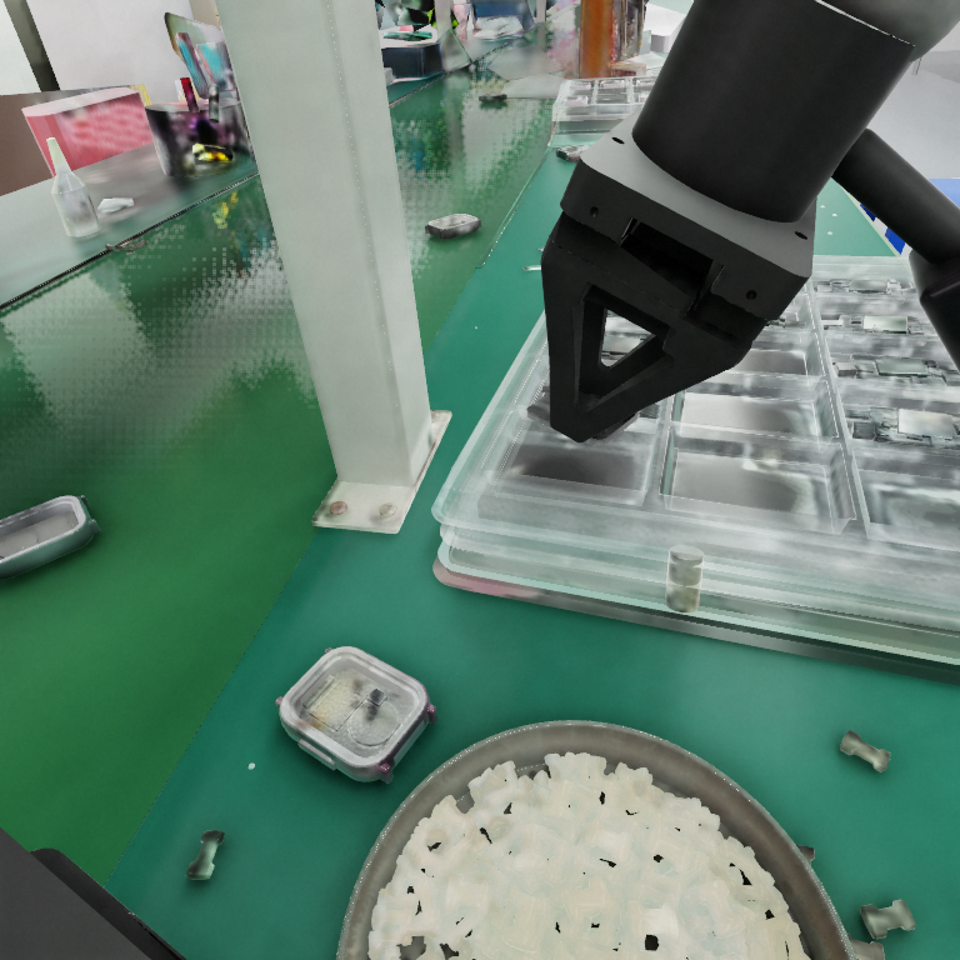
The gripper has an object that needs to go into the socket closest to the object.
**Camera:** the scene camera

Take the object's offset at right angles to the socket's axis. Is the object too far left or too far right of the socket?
right
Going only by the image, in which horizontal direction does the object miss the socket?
Rightward
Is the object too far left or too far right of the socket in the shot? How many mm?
Right, 3 mm
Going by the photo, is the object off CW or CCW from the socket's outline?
It's off 24° CW.
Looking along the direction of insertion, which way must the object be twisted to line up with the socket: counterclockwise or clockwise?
counterclockwise
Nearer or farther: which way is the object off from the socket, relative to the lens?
Farther
